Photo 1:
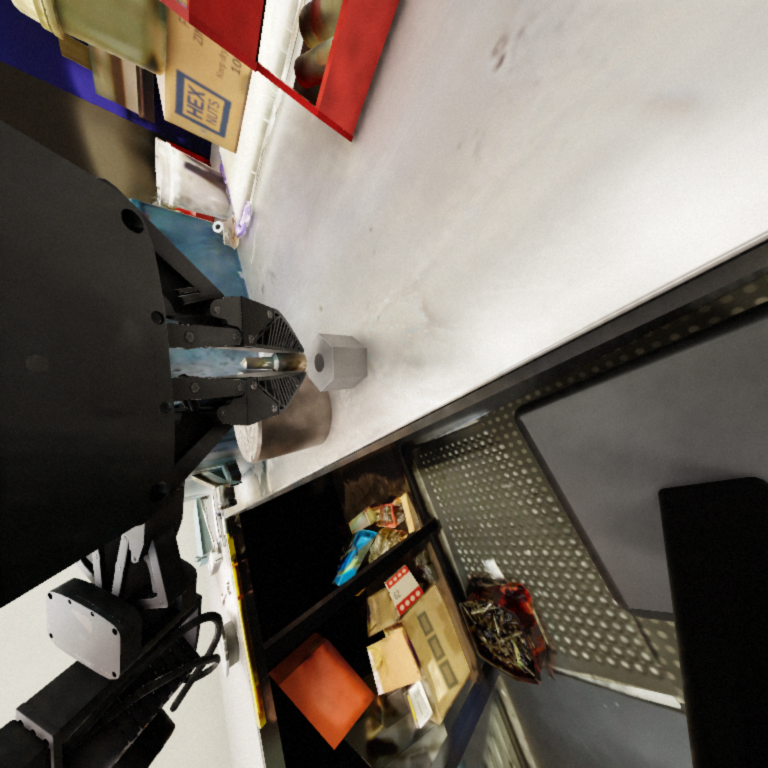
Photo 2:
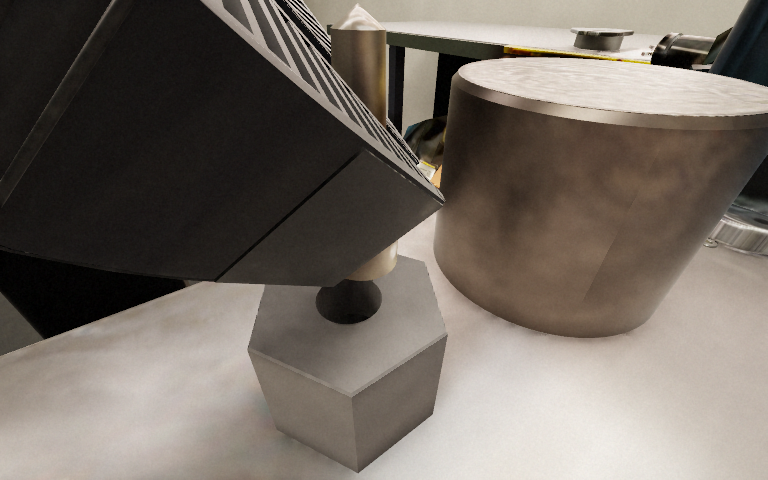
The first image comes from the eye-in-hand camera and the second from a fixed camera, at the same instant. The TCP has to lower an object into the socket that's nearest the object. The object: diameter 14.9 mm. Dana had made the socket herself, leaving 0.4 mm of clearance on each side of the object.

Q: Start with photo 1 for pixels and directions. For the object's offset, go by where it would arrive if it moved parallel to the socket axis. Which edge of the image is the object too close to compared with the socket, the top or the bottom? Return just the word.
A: top

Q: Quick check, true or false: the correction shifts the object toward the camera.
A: True

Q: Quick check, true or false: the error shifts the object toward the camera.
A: False
